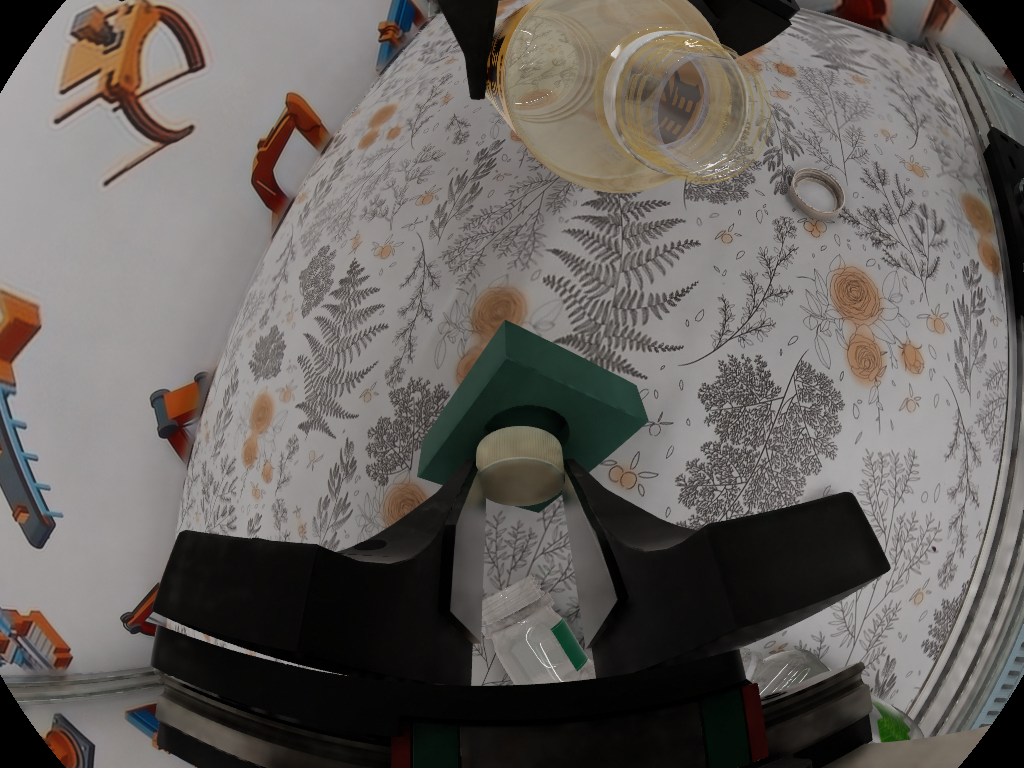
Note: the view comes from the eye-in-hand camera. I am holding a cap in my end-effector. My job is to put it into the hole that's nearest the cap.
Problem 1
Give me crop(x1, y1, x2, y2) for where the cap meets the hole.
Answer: crop(430, 370, 600, 540)
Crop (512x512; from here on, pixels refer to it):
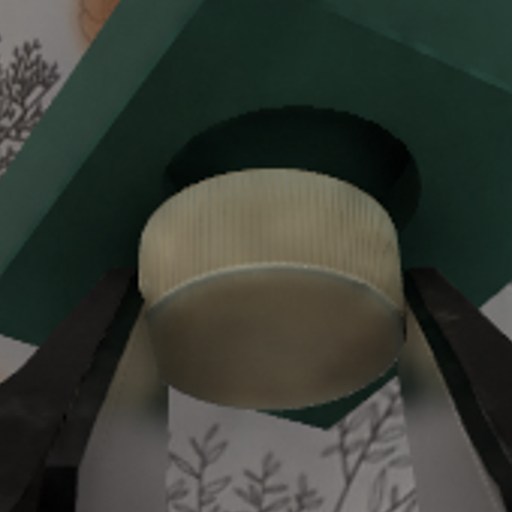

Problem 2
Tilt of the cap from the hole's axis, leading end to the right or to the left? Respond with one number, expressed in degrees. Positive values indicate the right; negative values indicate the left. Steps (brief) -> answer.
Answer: Leading end at (268, 252)
10 mm back along its center line: (271, 321)
If it were straight, that would be at (272, 321)
The difference has a component of 1.1 px to the left
At about 8.84 px/mm, that's 1.1 / 8.84 = 0.1 mm
Its rear end leans asin(0.1 / 10) = 1° that way, so its leading end points to the right
Answer: 1

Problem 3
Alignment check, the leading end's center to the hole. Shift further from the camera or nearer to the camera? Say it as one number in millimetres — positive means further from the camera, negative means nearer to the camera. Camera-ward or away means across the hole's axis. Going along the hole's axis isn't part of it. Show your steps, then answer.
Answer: Leading end at (268, 252), hole at (290, 198)
Gap along the axis ≈ 4.6 mm
Pushed straight in, it lands at (267, 222)
Its miss has a component of 22.4 px further from the camera
Scale that way ≈ 5.32 px/mm
Offset = 22.4 / 5.32 = 4.2 mm
Answer: -4.2

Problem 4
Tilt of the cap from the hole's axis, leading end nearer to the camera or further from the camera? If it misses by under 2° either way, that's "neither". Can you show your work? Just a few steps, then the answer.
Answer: Leading end at (268, 252)
10 mm back along its center line: (271, 321)
If it were straight, that would be at (272, 321)
The difference has a component of 0.2 px further from the camera
At about 4.96 px/mm, that's 0.2 / 4.96 = 0.0 mm
Its rear end leans asin(0.0 / 10) = 0° that way
Answer: neither

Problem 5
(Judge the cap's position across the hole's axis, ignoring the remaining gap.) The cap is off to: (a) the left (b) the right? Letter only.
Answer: a

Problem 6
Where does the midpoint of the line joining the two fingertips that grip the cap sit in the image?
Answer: (270, 258)

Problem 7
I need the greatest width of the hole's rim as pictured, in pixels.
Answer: 262 px

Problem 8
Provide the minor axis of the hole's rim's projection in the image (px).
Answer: 169 px

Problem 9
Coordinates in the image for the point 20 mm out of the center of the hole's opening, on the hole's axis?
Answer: (299, 339)

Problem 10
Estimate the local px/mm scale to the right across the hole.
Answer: 8.5

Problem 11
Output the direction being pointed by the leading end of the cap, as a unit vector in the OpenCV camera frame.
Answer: [-0.01, -0.68, 0.73]

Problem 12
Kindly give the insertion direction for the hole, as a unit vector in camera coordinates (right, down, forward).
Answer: [-0.03, -0.67, 0.74]
